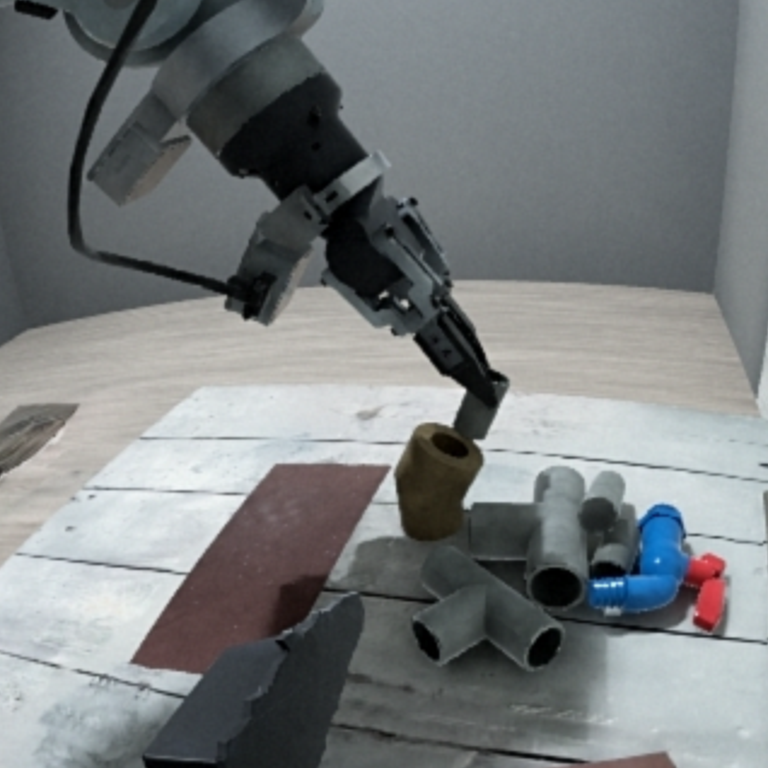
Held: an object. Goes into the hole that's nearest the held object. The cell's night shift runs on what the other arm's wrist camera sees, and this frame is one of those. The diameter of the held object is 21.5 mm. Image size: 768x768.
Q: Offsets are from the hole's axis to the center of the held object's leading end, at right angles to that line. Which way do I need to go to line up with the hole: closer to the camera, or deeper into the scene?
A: Closer to the camera.

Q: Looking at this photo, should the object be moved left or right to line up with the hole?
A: It should be moved left.

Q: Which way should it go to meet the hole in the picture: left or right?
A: Left

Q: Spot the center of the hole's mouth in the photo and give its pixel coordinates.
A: (449, 445)

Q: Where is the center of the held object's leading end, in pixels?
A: (468, 431)

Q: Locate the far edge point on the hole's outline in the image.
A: (454, 437)

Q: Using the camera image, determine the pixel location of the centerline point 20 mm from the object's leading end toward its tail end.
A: (481, 402)

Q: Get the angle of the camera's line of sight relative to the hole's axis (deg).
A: 62.7

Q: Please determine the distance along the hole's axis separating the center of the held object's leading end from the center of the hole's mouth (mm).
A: 7.6

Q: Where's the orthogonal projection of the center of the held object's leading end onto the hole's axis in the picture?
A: (455, 434)

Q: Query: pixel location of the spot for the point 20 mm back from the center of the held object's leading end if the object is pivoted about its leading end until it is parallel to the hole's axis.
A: (484, 403)

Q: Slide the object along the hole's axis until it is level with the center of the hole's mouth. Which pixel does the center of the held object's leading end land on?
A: (463, 441)
